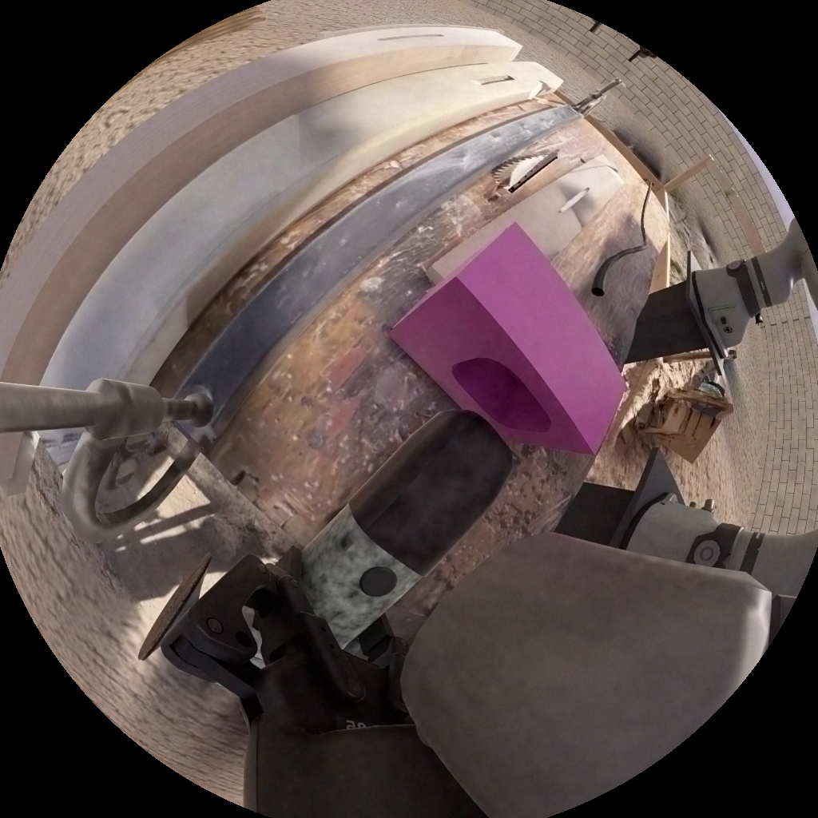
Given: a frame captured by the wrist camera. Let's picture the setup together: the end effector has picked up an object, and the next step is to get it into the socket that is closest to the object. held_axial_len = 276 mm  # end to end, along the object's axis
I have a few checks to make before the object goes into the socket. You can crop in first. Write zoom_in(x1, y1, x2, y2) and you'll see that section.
zoom_in(250, 280, 690, 720)
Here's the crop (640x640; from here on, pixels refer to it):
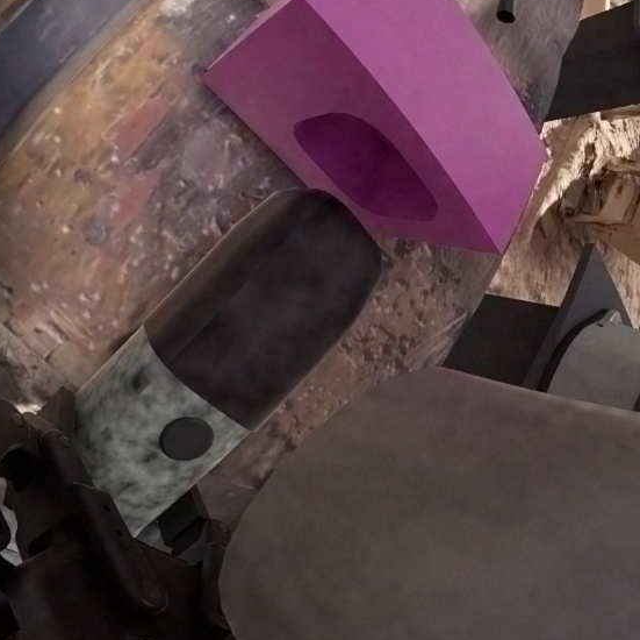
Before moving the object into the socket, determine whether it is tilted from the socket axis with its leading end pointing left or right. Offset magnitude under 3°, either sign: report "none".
right
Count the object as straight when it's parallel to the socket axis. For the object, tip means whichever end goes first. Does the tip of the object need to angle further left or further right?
Further left
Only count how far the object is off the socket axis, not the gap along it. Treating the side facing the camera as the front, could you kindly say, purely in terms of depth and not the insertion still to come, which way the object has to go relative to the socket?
Toward the front
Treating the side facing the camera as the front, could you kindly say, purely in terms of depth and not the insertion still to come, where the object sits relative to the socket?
Behind it
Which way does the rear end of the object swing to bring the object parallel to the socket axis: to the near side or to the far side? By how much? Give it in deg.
far side, 0.3°
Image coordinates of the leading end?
(336, 222)
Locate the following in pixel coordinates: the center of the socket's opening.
(362, 171)
